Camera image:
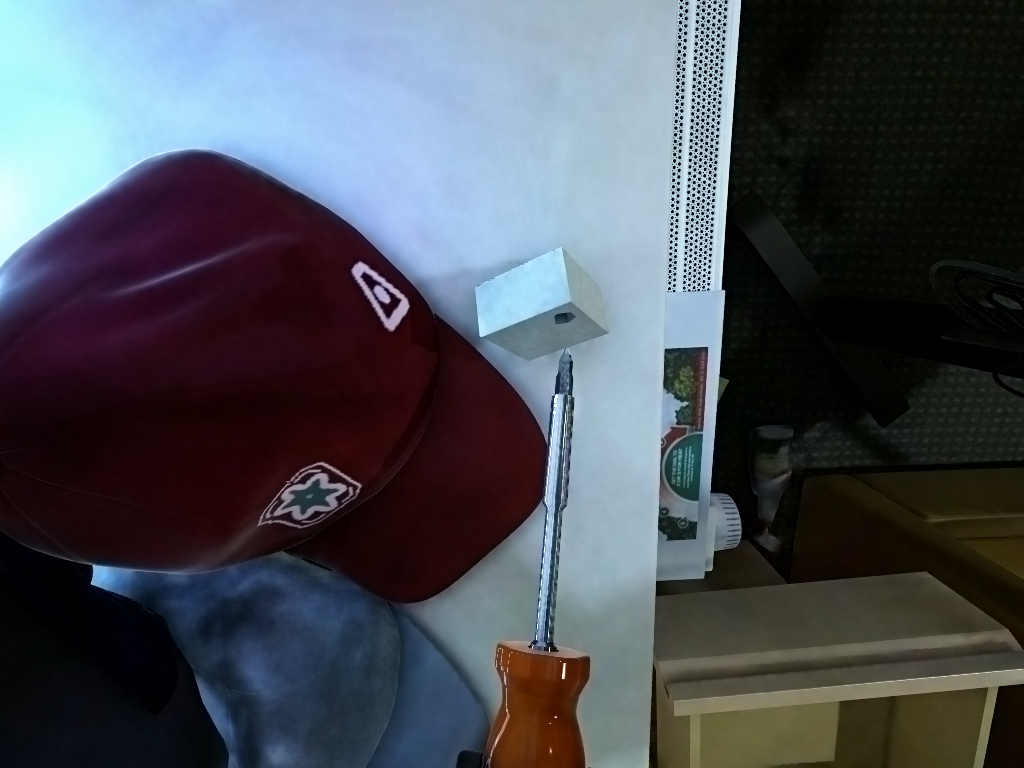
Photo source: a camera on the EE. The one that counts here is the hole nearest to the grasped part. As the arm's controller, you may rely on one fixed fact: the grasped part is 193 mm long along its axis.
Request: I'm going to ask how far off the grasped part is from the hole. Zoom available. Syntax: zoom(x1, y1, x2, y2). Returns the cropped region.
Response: zoom(460, 290, 630, 460)
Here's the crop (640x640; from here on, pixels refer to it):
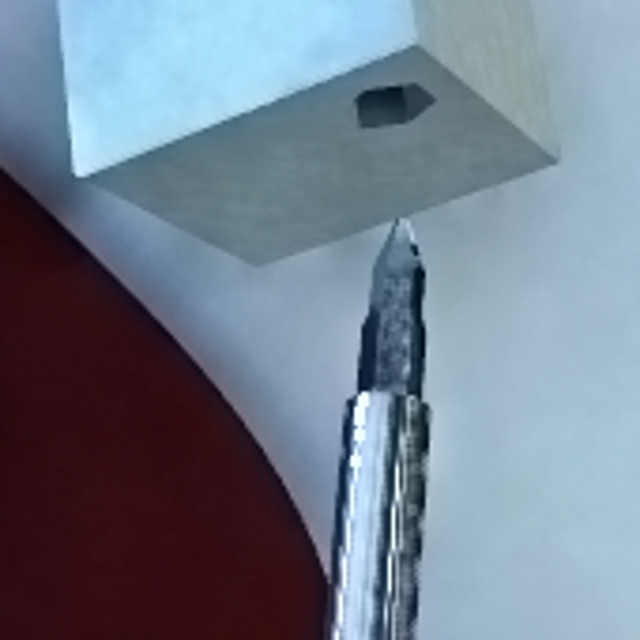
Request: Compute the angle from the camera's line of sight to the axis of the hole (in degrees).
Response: 63
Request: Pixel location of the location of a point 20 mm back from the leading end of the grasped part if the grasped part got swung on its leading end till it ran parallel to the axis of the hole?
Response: (431, 396)
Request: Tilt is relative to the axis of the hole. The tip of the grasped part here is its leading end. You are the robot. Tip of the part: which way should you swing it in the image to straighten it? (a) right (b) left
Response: b
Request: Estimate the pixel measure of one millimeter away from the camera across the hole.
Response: 4.3
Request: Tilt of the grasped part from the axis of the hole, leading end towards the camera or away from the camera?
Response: Away
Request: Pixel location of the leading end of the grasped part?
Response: (402, 221)
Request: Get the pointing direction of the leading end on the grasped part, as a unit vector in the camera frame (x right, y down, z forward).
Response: [0.11, -0.92, 0.38]
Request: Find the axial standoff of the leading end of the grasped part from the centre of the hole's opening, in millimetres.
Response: 9.7
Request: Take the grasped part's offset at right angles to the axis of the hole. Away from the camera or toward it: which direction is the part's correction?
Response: Toward the camera.
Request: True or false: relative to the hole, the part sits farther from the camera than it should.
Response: True
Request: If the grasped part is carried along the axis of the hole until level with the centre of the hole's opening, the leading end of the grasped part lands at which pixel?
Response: (389, 140)
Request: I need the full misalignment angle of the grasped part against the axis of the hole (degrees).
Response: 13
